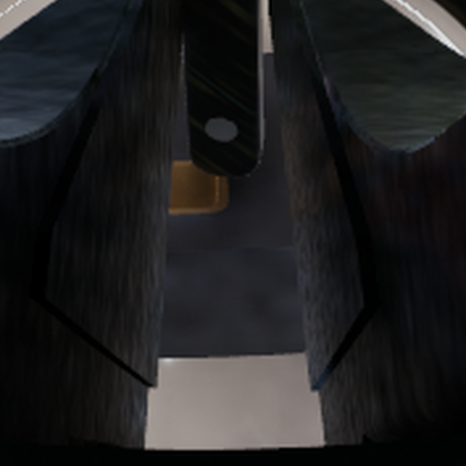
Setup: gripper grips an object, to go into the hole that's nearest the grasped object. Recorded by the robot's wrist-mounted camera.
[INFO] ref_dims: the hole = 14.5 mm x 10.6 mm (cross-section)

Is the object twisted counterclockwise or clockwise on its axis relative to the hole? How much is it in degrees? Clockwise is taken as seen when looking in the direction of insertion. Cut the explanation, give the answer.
clockwise, 10.4°

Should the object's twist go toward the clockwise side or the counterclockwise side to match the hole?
counterclockwise

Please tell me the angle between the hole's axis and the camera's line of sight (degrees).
42.8°

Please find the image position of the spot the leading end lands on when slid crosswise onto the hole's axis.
x=175, y=173

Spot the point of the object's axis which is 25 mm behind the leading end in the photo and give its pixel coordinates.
x=223, y=59

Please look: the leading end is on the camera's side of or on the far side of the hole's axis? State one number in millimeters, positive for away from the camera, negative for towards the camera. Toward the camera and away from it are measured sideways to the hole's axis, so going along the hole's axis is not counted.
2

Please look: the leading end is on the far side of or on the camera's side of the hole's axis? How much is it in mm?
far side, 2 mm

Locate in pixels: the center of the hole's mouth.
x=176, y=187

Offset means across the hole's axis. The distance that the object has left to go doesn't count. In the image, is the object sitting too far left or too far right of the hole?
Right

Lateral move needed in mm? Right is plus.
-9 mm

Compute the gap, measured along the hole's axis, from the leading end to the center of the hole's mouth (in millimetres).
4 mm

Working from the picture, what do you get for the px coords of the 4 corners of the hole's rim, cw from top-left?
x=136, y=166, x=217, y=165, x=218, y=207, x=134, y=209

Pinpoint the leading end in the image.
x=227, y=164

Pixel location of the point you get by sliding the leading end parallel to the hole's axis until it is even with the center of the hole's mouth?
x=227, y=178
